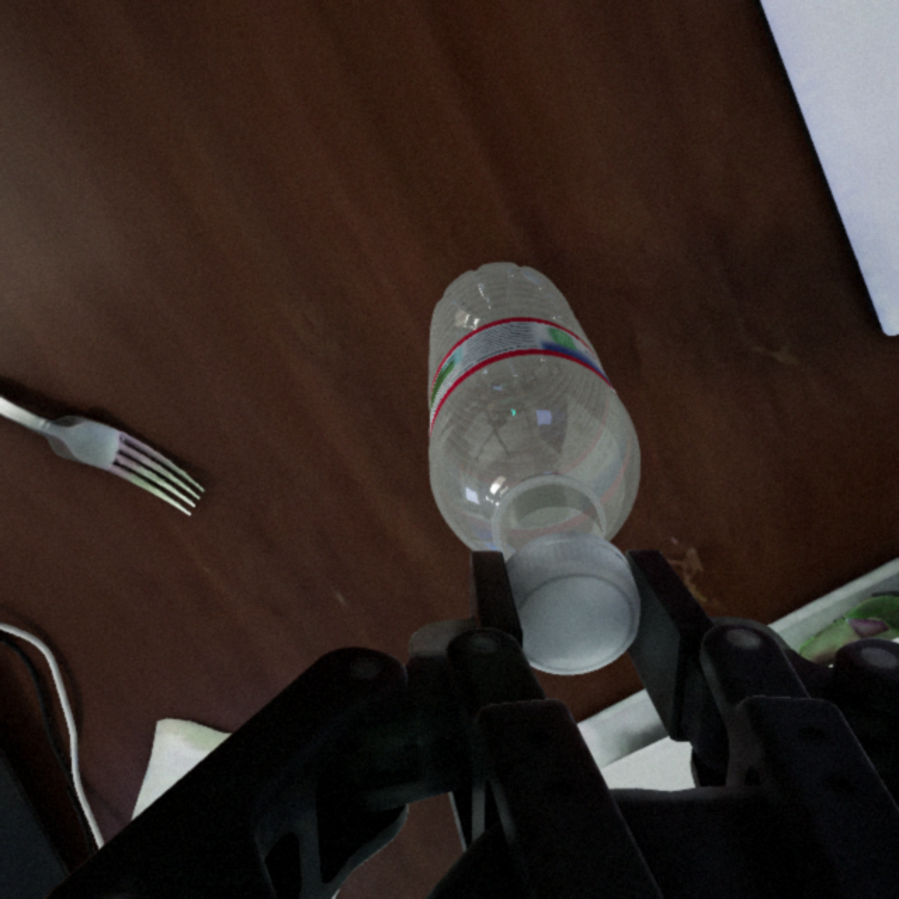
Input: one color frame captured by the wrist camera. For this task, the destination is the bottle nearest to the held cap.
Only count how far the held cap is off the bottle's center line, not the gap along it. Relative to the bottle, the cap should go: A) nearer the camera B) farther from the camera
B

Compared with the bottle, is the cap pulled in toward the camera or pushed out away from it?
Pulled in
